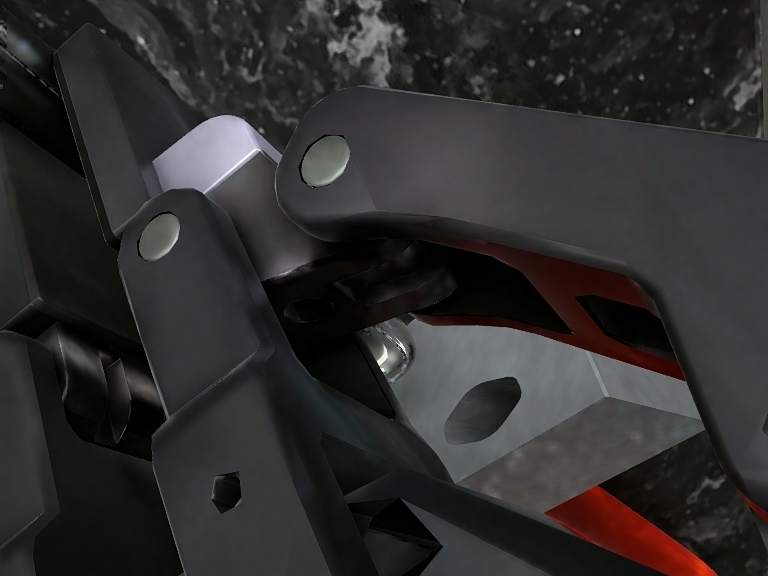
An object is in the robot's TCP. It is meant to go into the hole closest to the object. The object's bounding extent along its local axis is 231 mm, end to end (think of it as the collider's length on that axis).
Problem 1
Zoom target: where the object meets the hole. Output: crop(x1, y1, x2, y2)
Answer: crop(270, 220, 550, 500)
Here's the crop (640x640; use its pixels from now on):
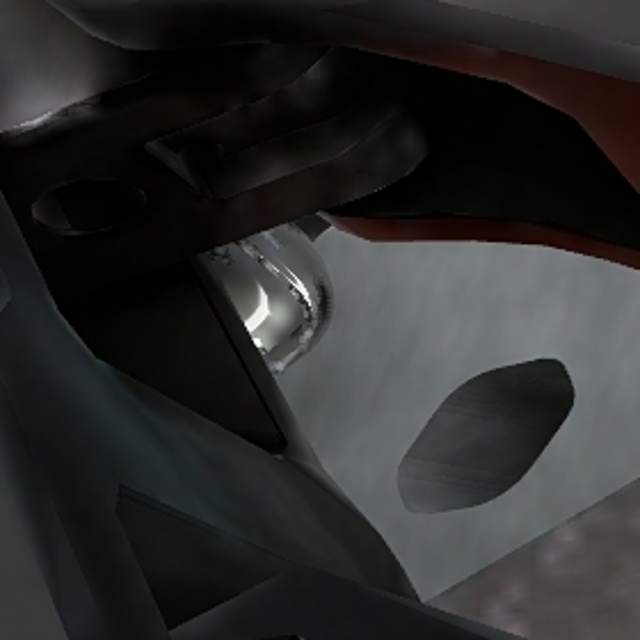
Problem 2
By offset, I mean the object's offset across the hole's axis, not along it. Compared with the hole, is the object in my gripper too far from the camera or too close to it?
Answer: It's too far from the camera.
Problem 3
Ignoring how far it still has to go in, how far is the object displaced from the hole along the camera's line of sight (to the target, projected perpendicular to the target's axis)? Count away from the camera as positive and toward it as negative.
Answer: +11 mm
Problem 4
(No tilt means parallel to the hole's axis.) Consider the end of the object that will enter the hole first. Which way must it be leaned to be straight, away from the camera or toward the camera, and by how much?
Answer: Toward the camera, 9.3°
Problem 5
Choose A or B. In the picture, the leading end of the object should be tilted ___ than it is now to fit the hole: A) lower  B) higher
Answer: B
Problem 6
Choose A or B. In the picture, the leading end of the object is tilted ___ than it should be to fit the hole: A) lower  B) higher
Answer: A
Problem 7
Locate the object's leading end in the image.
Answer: (278,357)
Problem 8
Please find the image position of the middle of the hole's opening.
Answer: (482,437)
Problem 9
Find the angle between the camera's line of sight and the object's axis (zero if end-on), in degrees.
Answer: 39.7
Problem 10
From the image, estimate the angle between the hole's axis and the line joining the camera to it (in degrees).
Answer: 39.3
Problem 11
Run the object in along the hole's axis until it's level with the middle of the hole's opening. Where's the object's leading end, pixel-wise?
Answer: (403,383)
